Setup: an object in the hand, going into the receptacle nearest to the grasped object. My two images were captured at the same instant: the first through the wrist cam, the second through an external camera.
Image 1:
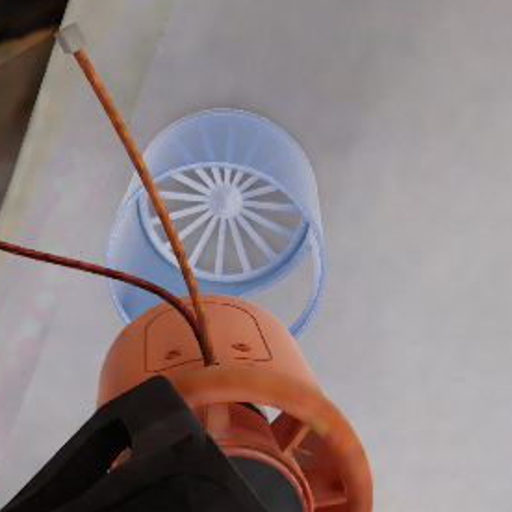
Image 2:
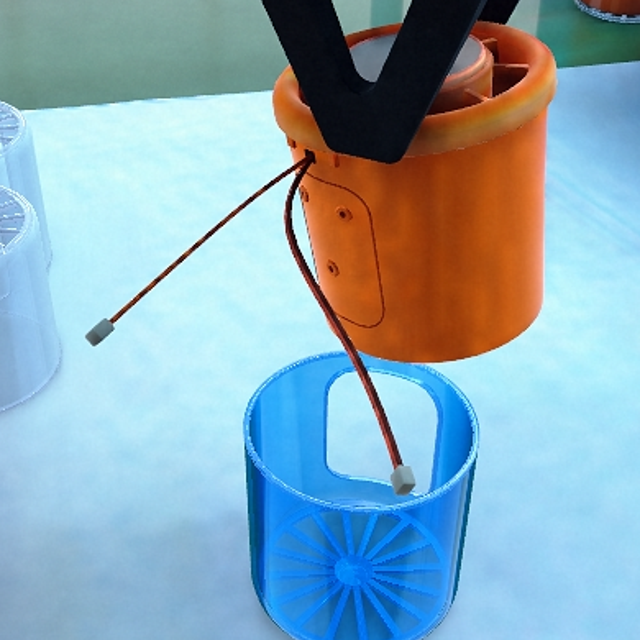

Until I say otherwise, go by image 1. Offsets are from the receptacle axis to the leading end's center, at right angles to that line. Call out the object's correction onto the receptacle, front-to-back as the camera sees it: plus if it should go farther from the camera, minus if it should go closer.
-18 mm

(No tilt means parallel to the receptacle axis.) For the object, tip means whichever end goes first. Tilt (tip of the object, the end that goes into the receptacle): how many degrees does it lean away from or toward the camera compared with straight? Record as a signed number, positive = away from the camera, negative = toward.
5°

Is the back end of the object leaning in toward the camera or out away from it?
toward

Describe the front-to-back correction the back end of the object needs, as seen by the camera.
Leaning away from the camera

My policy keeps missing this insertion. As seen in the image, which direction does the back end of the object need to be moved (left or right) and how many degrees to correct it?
Left, 7 degrees

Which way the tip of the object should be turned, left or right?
It should be turned to the right.
